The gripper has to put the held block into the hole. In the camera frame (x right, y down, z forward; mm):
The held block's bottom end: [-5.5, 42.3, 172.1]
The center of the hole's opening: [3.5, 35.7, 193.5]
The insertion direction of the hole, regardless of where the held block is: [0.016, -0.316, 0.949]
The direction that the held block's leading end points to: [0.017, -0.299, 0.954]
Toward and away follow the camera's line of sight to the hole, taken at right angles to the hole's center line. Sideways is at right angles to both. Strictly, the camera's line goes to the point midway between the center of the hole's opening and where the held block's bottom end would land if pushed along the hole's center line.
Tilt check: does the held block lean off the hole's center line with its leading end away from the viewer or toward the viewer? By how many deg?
Away, 1.0°
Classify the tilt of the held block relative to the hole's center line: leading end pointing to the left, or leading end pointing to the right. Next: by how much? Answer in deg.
Right, 0.1°
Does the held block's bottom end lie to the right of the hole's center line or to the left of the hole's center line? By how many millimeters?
Left, 9 mm
